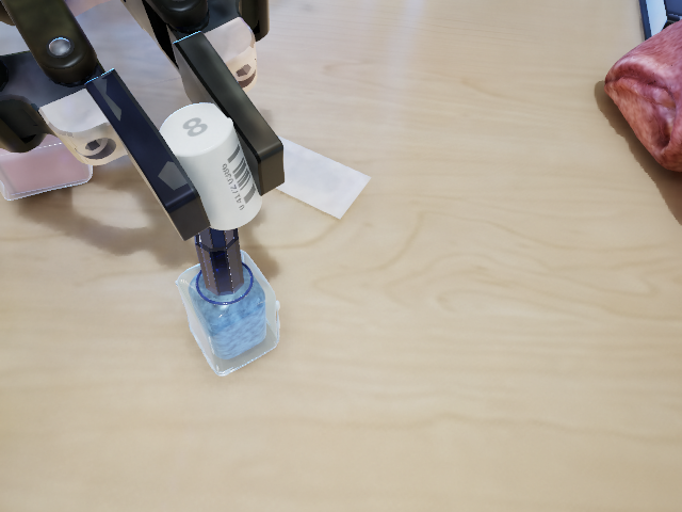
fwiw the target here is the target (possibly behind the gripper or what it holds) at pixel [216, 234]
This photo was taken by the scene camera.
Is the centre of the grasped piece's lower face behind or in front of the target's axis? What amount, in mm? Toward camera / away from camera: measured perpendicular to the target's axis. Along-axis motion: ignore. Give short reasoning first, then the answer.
Lower end at [230, 204], target at [216, 234]
Gap along the axis ≈ 15.0 mm
Pushed straight on, it lands at [235, 239]
Its miss has a component of 7.1 px toward the viewer
Scale that way ≈ 2.57 px/mm
Offset = 7.1 / 2.57 = 2.8 mm
So: 2.8 mm in front
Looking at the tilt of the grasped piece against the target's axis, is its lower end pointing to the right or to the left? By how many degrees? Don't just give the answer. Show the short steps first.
Lower end at [230, 204]
20 mm back along its center line: [205, 151]
If it were straight, that would be at [222, 146]
The difference has a component of 17.3 px to the left
At about 4.3 px/mm, that's 17.3 / 4.3 = 4.0 mm
Its tail end leans asin(4.0 / 20) = 12° that way, so its lower end points to the right
So: 12 deg right
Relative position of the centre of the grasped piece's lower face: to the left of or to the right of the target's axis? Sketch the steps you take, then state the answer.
Lower end at [230, 204], target at [216, 234]
Gap along the axis ≈ 15.0 mm
Pushed straight on, it lands at [235, 239]
Its miss has a component of 17.7 px to the right
Scale that way ≈ 3.44 px/mm
Offset = 17.7 / 3.44 = 5.1 mm
So: Right
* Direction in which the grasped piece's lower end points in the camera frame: [0.10, 0.54, 0.84]
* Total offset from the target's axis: 5.8 mm
